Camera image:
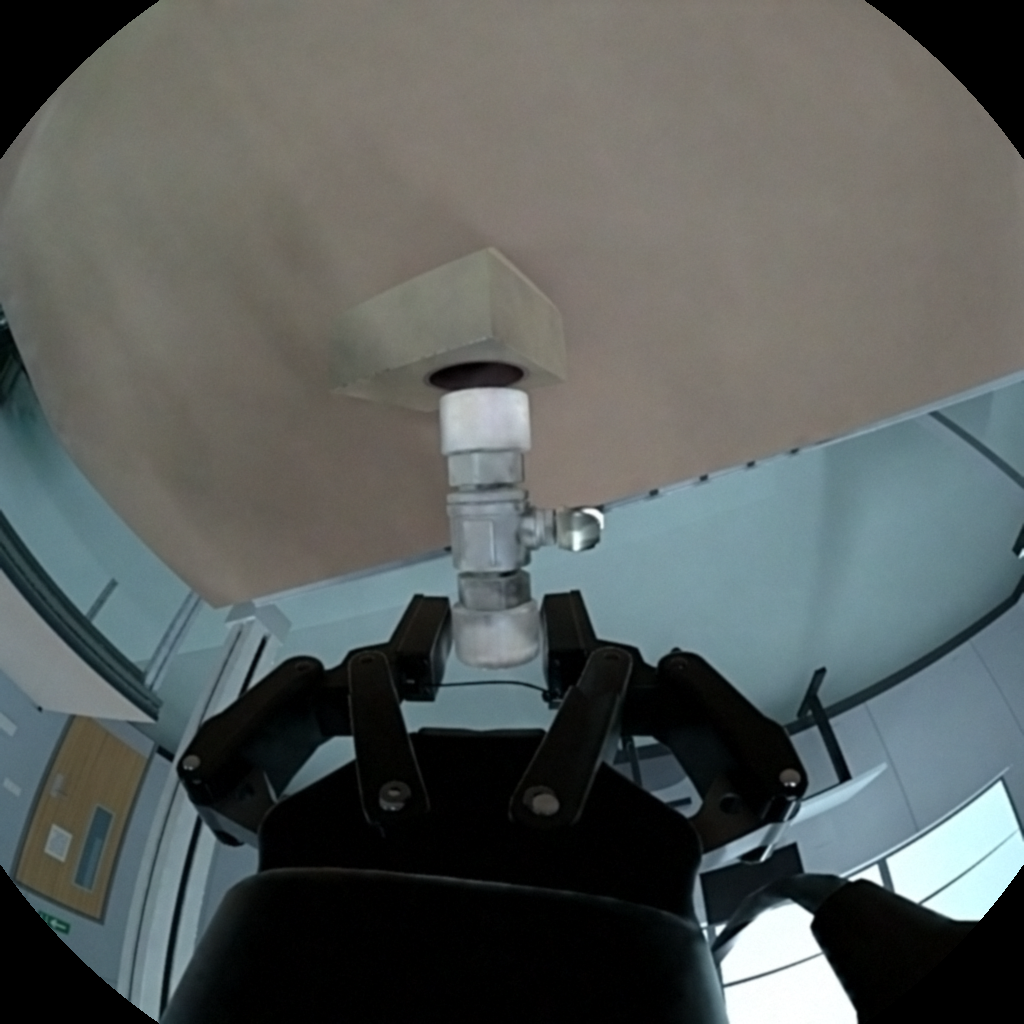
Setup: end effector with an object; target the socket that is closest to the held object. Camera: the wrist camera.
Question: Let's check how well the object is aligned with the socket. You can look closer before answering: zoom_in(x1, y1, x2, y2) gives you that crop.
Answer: zoom_in(200, 270, 620, 690)
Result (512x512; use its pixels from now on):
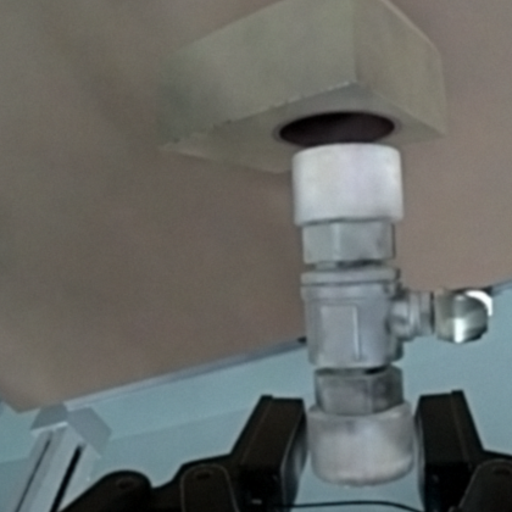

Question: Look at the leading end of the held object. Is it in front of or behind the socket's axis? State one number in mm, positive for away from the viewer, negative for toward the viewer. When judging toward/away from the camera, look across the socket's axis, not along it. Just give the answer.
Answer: 3.8
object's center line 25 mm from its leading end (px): x=349, y=235

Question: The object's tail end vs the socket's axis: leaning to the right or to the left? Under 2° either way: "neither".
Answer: neither

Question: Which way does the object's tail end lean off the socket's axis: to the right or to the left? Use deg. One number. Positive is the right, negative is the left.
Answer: -1
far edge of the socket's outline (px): x=338, y=146
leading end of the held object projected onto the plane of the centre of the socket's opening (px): x=344, y=134
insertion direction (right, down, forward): [-0.07, -1.00, -0.02]

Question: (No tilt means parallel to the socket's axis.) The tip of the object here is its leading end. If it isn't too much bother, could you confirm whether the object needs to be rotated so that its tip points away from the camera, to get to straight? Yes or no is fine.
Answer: Yes

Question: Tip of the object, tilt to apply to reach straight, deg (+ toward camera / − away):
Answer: -2°
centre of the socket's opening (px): x=337, y=131
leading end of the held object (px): x=345, y=155
